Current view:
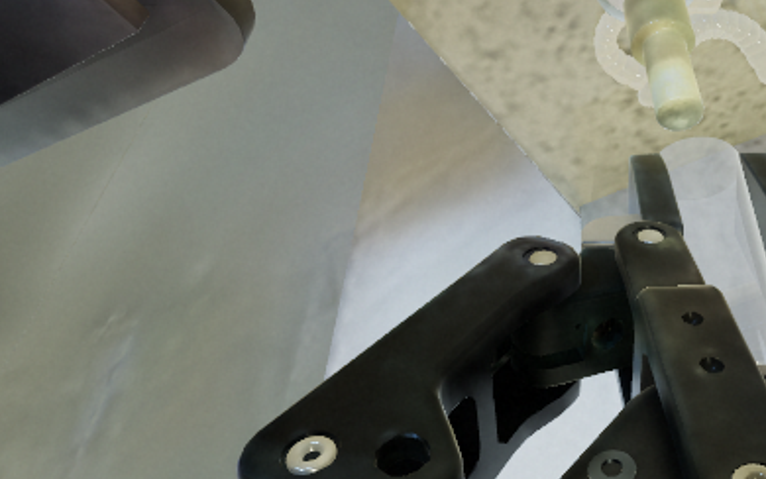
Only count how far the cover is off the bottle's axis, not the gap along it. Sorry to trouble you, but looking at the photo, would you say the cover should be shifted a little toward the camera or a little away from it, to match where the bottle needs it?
toward
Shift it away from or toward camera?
Toward
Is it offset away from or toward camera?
Away
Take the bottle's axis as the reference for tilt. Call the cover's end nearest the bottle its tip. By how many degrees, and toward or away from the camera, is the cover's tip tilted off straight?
3 degrees, away from the camera.
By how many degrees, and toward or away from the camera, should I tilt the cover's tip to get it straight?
3 degrees, toward the camera.
